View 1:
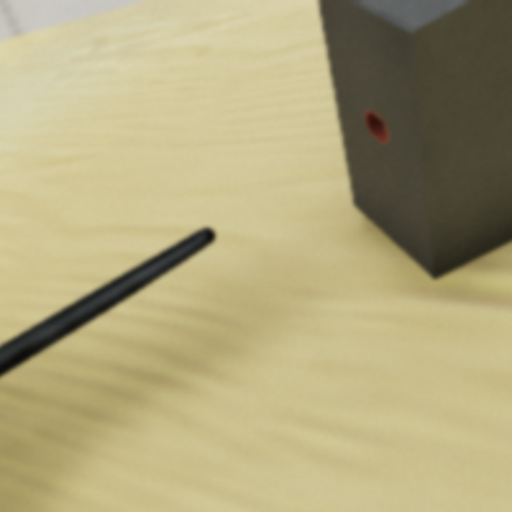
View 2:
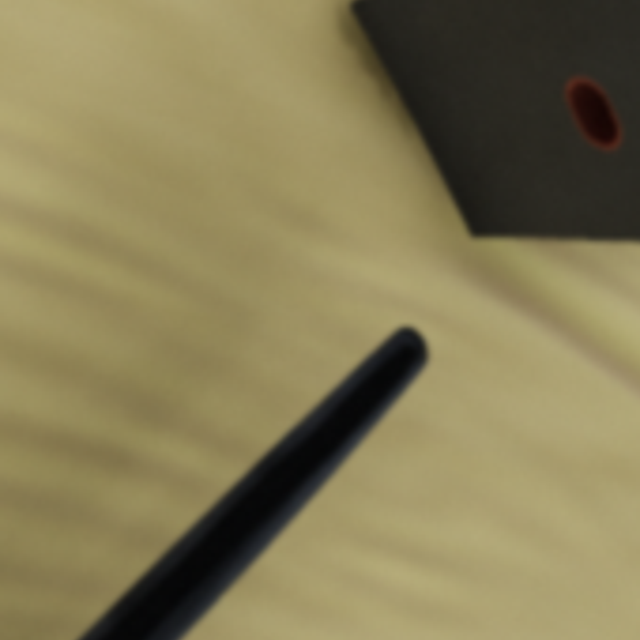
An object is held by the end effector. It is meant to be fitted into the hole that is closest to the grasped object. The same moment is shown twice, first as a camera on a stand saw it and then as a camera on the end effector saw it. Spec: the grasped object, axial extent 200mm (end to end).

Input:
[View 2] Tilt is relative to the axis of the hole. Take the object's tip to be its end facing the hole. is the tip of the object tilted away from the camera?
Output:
no

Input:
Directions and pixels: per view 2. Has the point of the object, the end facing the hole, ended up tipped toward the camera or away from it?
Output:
Toward the camera

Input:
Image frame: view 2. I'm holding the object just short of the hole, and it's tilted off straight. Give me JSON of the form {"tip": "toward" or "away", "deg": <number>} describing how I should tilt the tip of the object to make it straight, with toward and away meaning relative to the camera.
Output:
{"tip": "away", "deg": 3.1}

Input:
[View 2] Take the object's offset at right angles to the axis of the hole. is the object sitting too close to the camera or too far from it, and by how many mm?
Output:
too far from the camera, 2.9 mm

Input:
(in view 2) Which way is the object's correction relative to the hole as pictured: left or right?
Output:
Left

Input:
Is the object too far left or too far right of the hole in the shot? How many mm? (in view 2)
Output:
Right, 3.4 mm

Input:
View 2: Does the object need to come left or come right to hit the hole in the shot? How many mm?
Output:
Left, 3.4 mm
